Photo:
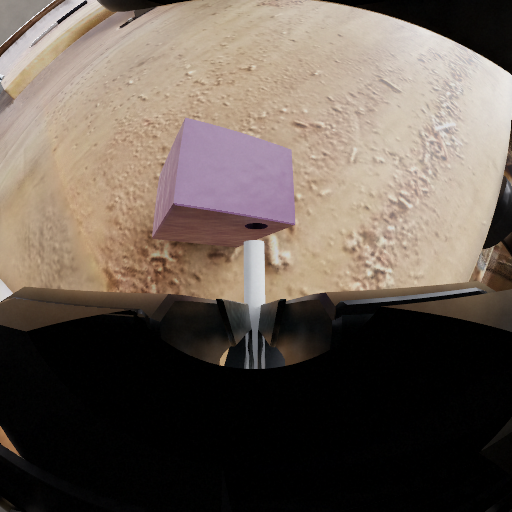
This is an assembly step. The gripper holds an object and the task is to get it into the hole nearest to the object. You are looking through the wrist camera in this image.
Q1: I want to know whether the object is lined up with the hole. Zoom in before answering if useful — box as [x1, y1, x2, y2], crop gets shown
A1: [200, 200, 330, 330]
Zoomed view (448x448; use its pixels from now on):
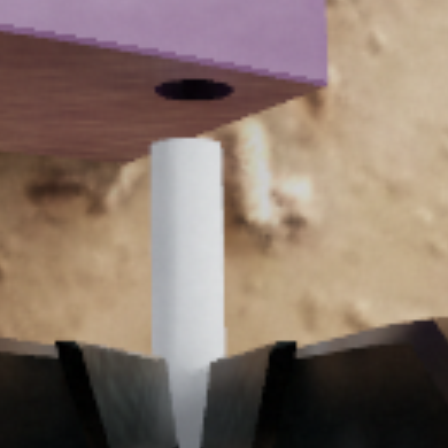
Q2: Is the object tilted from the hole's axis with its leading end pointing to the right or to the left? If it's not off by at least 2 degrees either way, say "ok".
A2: ok
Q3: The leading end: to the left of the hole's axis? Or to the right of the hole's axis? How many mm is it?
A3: 0.9 mm left
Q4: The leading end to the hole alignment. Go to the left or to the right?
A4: right
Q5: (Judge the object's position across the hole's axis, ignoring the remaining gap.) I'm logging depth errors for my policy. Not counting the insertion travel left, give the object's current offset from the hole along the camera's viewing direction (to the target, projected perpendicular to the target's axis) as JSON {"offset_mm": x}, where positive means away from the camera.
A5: {"offset_mm": -3.1}
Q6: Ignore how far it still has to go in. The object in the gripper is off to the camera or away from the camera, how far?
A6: To the camera, 3.1 mm.
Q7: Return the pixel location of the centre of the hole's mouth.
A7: (193, 90)
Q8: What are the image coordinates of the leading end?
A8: (185, 146)
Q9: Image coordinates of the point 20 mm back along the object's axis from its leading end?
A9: (188, 328)
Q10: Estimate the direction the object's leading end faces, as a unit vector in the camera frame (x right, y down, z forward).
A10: [-0.01, -0.98, 0.17]
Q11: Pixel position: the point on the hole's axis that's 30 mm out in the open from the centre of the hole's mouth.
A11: (193, 352)
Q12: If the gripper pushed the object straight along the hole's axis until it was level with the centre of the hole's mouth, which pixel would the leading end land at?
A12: (185, 83)
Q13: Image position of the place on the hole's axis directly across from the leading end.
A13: (193, 152)
